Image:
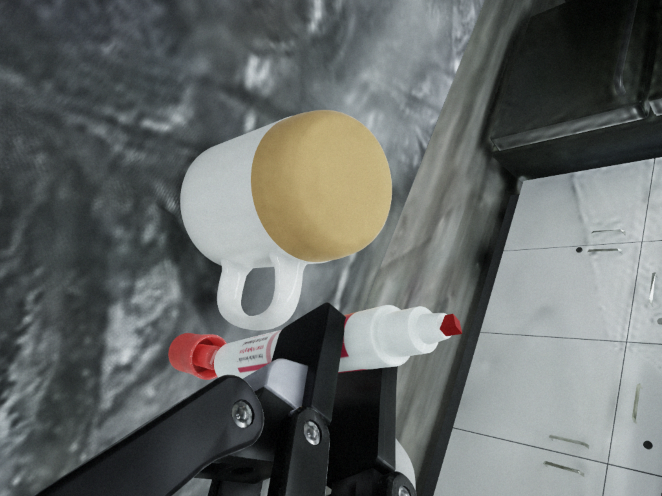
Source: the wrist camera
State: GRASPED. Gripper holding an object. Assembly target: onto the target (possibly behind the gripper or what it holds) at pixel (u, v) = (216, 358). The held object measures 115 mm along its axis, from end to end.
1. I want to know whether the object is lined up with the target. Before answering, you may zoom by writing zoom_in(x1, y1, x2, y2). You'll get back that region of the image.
zoom_in(180, 310, 280, 410)
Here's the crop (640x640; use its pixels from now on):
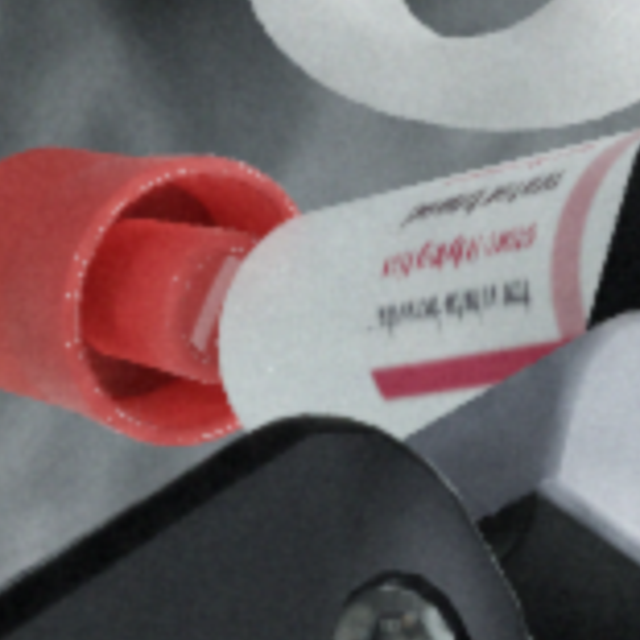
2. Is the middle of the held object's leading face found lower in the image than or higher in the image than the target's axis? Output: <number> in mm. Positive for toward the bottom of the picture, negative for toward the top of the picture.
1
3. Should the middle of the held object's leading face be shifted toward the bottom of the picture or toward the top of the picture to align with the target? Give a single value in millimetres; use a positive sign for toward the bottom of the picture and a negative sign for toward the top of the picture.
-1
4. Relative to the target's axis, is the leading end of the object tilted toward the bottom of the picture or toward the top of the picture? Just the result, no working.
down
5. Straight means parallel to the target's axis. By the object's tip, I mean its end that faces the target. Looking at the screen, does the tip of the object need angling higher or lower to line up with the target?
Higher
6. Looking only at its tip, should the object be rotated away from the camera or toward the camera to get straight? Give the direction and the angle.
Toward the camera, 5°
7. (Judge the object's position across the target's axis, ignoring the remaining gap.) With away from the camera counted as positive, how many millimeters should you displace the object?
-5 mm
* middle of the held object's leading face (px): x=334, y=342
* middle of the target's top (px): x=232, y=308
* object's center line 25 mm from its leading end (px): x=539, y=306
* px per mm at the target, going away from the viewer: 13.7
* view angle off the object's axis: 29 degrees
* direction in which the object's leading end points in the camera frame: [-0.63, 0.25, 0.74]
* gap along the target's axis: 4 mm
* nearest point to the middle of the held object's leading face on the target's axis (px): x=264, y=315
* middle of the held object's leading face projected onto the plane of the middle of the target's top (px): x=301, y=335
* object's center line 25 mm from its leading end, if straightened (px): x=557, y=389
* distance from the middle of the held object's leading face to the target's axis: 6 mm
